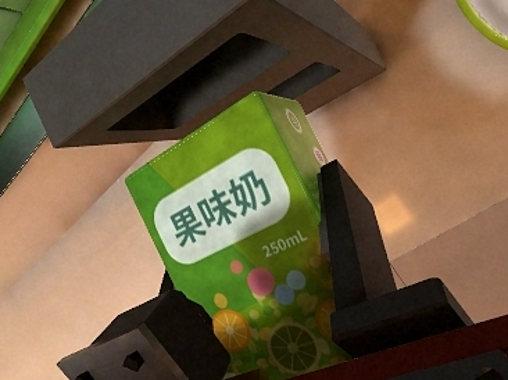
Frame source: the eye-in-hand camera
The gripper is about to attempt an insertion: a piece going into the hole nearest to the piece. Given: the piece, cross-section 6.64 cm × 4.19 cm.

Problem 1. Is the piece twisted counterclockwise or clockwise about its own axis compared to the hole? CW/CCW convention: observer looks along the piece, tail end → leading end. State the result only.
Clockwise
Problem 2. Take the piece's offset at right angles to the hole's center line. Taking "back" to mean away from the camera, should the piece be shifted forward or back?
forward
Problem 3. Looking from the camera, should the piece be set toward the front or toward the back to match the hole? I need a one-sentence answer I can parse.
It should be set toward the front.
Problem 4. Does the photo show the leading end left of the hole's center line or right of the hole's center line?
Left
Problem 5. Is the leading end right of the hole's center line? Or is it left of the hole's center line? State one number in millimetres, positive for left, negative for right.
3.5
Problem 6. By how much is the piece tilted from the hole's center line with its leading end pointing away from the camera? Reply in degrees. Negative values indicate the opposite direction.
2
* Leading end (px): (212, 137)
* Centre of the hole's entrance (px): (200, 90)
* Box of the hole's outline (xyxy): [103, 30, 293, 131]
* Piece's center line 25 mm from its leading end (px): (239, 194)
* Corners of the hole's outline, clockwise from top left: (103, 131), (241, 30), (293, 51), (174, 129)
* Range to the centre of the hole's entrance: 16.7 cm
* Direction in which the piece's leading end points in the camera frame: [-0.44, -0.90, 0.03]
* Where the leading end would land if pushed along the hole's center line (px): (194, 97)
